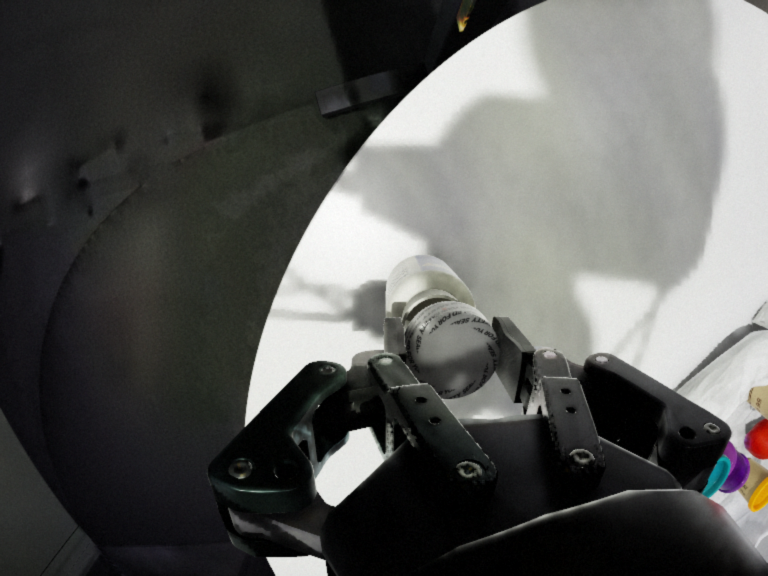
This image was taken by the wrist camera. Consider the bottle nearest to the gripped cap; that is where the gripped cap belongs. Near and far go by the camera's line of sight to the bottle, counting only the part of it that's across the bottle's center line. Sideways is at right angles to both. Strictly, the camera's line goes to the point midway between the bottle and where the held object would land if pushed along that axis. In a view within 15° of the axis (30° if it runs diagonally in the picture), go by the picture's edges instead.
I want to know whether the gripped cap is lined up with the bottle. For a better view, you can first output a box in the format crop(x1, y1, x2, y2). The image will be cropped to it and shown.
crop(360, 250, 530, 420)
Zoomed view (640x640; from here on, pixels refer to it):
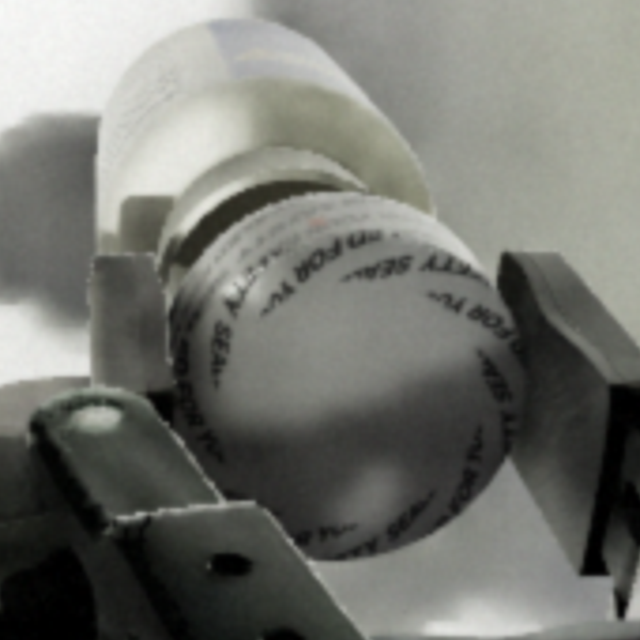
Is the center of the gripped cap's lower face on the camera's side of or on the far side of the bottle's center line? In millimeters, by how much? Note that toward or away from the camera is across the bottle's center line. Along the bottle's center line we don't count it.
far side, 4 mm
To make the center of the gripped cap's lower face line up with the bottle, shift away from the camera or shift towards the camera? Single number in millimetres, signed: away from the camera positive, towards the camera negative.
-4
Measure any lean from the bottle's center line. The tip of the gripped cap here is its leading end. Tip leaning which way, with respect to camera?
Toward the camera.
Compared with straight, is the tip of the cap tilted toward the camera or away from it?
The tip is tilted 4° toward the camera.
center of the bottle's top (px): [289, 301]
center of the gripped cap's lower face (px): [324, 340]
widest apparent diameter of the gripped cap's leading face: 315 px
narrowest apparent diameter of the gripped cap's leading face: 281 px
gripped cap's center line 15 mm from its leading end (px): [347, 397]
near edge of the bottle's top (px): [239, 178]
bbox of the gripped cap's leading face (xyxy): [167, 191, 476, 478]
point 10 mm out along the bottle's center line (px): [299, 329]
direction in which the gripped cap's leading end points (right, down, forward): [-0.02, -0.29, 0.96]
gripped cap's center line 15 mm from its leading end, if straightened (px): [344, 389]
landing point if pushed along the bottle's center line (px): [316, 322]
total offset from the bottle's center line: 4 mm
